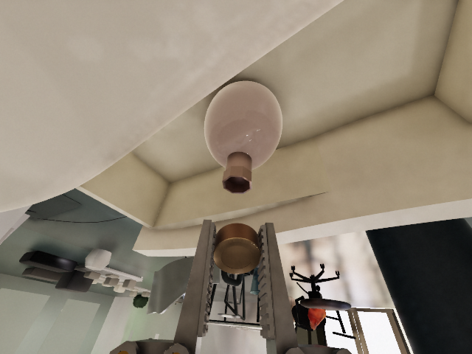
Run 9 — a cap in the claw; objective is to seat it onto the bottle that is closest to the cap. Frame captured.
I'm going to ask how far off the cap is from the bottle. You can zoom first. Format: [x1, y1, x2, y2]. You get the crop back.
[170, 150, 310, 290]
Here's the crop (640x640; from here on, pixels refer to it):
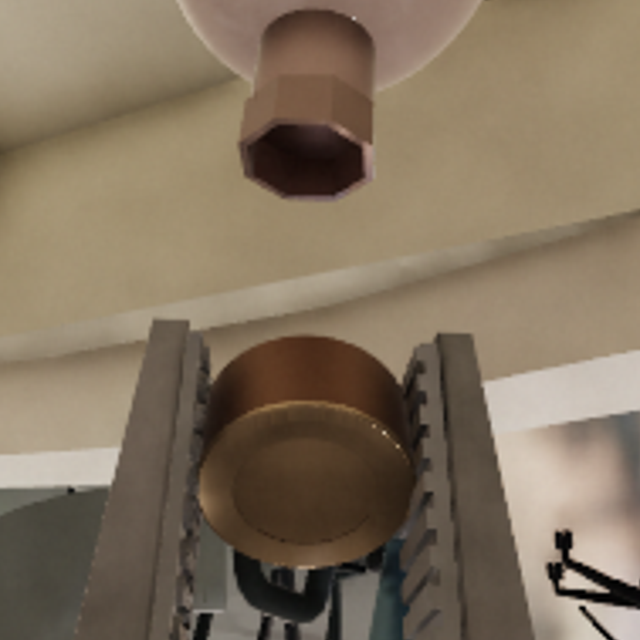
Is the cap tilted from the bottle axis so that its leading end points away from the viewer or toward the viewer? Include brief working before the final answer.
If it were straight, the cap would be seen about 69° from end-on
It's seen about 42° from end-on
Its rear end leans 69 - 42 = 27° toward the viewer, so its leading end points away from the viewer
Answer: away
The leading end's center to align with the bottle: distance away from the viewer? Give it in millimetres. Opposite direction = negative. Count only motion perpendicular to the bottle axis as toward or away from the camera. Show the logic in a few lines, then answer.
Leading end at x=305, y=413, bottle at x=306, y=162
Gap along the axis ≈ 39.8 mm
Pushed straight on, it lands at x=323, y=193
Its miss has a component of 29.2 px away from the viewer
Scale that way ≈ 3.46 px/mm
Offset = 29.2 / 3.46 = 8.4 mm
Answer: -8.4
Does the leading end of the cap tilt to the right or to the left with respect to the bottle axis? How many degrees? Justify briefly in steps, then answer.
Leading end at x=305, y=413
10 mm back along its center line: x=305, y=466
If it were straight, that would be at x=299, y=484
The difference has a component of 4.1 px to the right
At about 7.34 px/mm, that's 4.1 / 7.34 = 0.6 mm
Its rear end leans asin(0.6 / 10) = 3° that way, so its leading end points to the left
Answer: left, 3°
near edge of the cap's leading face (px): x=310, y=332
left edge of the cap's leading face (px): x=204, y=407
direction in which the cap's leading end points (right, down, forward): [0.00, -0.40, 0.92]
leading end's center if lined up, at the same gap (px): x=283, y=388
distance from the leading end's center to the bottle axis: 9.1 mm
